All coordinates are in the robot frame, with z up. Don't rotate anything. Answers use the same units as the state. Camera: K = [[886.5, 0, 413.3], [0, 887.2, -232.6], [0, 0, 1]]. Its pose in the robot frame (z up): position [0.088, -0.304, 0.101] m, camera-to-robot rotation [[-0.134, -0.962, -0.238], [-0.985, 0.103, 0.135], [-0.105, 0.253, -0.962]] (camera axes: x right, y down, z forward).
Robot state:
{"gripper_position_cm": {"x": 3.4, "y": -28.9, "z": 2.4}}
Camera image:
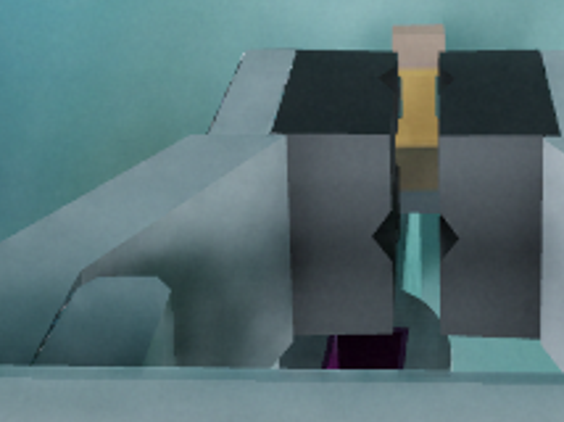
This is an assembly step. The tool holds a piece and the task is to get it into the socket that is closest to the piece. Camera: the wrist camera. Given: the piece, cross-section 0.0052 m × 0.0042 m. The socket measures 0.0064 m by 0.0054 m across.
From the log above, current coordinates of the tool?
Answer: {"x": 3.4, "y": -28.9, "z": 2.4}
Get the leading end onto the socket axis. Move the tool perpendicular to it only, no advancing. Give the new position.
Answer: {"x": 3.5, "y": -28.4, "z": 3.1}
